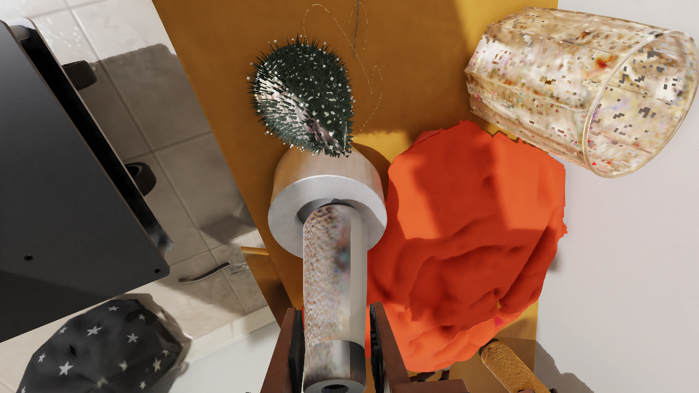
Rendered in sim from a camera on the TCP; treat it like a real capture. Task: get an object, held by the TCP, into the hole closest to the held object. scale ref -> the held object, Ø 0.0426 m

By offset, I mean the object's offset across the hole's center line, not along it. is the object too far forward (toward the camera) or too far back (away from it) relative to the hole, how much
too far forward, 10.1 mm

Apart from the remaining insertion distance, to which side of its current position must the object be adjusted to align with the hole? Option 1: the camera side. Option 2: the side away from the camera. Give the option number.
2

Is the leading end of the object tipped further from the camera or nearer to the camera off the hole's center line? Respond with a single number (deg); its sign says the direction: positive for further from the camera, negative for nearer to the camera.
-4

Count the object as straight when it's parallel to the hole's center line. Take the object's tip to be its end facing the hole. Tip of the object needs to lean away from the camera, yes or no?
Yes

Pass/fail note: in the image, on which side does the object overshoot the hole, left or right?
Right

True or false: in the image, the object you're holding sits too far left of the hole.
False
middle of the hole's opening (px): [328, 223]
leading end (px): [335, 218]
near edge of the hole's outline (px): [327, 197]
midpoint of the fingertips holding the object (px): [336, 326]
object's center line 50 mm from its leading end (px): [335, 280]
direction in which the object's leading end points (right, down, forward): [-0.03, -0.68, 0.73]
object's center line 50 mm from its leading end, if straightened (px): [335, 276]
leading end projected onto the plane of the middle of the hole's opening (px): [335, 213]
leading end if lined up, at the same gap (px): [327, 228]
